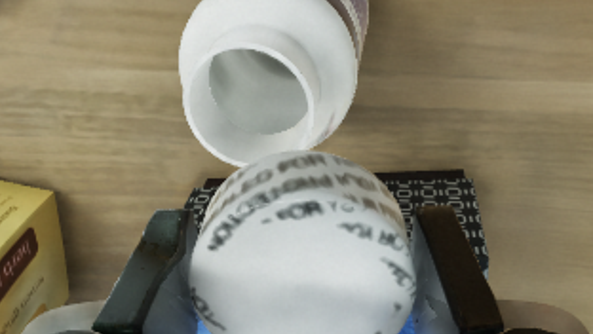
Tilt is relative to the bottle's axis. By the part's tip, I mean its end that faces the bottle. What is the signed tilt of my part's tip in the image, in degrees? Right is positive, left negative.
-7°
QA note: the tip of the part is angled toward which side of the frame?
Left
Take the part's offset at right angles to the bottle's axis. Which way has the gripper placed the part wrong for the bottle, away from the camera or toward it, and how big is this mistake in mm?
Away from the camera, 3 mm.
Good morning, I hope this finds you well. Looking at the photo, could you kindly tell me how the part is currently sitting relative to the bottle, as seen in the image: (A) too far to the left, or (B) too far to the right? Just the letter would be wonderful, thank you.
B
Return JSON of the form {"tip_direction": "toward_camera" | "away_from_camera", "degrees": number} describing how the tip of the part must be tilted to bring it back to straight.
{"tip_direction": "toward_camera", "degrees": 4}
